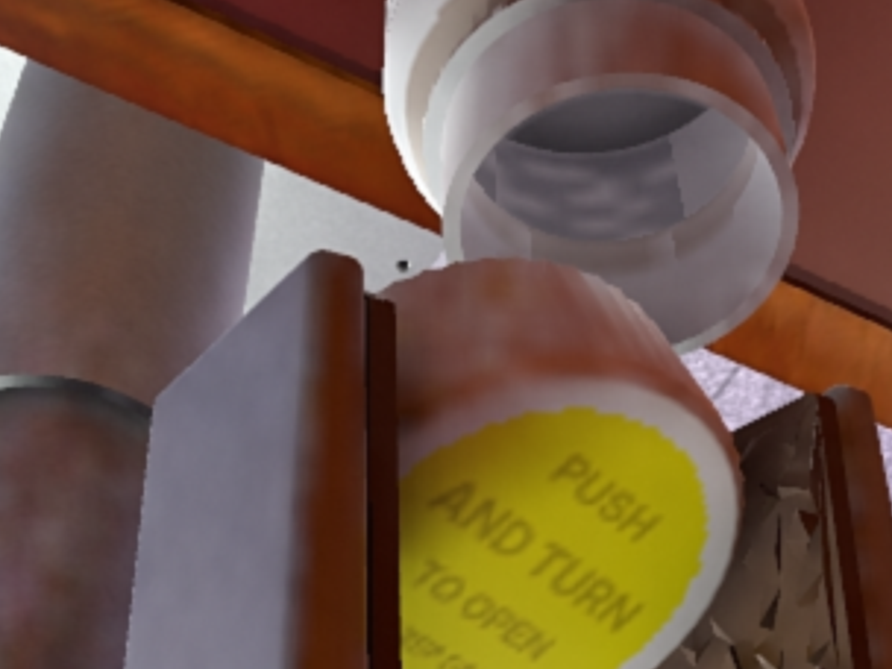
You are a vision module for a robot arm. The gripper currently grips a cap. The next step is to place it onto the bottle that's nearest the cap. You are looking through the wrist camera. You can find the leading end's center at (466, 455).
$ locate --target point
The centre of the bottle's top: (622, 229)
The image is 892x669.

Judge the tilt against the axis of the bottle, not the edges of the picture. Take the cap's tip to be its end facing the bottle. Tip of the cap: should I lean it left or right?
Right.
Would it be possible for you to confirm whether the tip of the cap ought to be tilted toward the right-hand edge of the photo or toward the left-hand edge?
It ought to be tilted toward the right-hand edge.
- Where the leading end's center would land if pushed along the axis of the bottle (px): (463, 321)
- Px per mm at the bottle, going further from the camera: 9.5
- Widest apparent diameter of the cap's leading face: 465 px
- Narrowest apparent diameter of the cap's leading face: 348 px
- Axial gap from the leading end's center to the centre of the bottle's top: 18.0 mm
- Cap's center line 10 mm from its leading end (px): (505, 531)
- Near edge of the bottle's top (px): (615, 71)
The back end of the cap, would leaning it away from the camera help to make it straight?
Yes
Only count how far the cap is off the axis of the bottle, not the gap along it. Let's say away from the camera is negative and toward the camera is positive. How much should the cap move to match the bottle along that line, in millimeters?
+8.7 mm
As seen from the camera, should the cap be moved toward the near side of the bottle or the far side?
near
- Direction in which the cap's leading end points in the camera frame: [-0.38, -0.53, 0.75]
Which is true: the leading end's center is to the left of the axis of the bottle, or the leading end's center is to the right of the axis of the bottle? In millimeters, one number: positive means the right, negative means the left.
-14.5
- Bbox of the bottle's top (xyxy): [442, 73, 799, 367]
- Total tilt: 17°
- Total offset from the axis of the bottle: 16.9 mm
